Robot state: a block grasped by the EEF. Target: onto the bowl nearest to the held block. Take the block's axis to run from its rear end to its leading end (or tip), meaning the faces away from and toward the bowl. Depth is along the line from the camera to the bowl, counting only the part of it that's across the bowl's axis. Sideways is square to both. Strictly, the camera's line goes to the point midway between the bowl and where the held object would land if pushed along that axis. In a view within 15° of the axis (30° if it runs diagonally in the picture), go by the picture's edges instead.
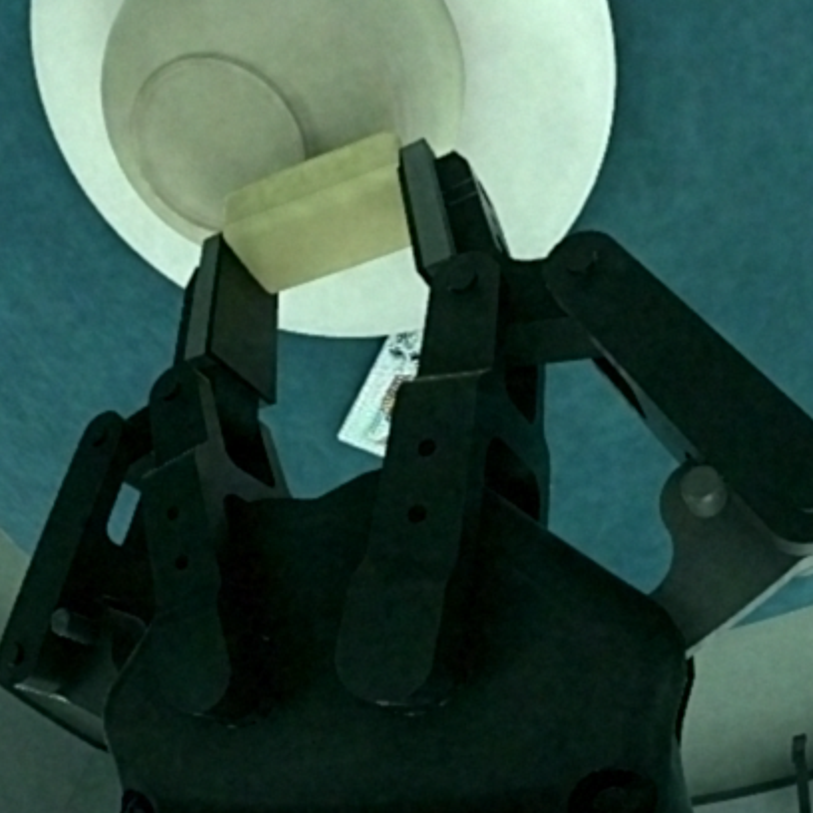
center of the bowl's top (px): (214, 150)
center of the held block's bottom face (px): (325, 192)
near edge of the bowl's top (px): (265, 79)
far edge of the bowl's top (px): (171, 210)
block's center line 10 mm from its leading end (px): (329, 223)
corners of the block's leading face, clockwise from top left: (219, 189), (393, 122), (428, 193), (268, 251)
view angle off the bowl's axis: 36 deg
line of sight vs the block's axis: 44 deg

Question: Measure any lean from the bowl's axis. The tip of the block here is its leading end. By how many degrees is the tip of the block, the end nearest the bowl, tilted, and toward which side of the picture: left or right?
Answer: 24° to the left

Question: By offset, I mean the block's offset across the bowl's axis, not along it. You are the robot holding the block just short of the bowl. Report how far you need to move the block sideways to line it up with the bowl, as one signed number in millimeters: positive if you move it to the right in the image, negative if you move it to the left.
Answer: -27.4 mm

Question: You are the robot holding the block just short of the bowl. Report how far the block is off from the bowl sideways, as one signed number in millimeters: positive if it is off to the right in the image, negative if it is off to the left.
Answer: +27.4 mm

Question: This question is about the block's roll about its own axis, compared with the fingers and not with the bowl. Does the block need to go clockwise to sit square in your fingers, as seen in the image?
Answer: No

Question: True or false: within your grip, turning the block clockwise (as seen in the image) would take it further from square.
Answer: True
